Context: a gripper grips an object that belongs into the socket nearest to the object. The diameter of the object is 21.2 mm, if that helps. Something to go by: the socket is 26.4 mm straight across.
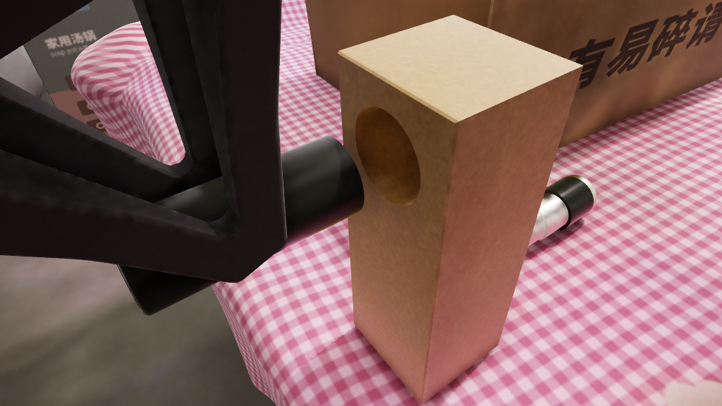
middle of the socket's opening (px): (385, 157)
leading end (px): (339, 175)
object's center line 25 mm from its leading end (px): (249, 215)
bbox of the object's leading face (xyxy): [317, 135, 364, 213]
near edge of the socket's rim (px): (412, 145)
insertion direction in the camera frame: [0.81, -0.40, 0.42]
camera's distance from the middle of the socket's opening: 11.7 cm
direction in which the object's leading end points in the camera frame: [0.81, -0.39, 0.43]
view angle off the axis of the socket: 60 degrees
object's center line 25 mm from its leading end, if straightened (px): (249, 215)
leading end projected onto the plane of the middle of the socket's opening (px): (372, 160)
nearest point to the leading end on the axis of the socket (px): (351, 172)
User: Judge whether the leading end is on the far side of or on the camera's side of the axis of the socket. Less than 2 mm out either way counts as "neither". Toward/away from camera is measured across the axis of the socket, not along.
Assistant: far side
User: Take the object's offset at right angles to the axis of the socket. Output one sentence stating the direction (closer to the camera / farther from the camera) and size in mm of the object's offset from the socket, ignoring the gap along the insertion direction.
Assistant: The object is 7 mm farther from the camera.
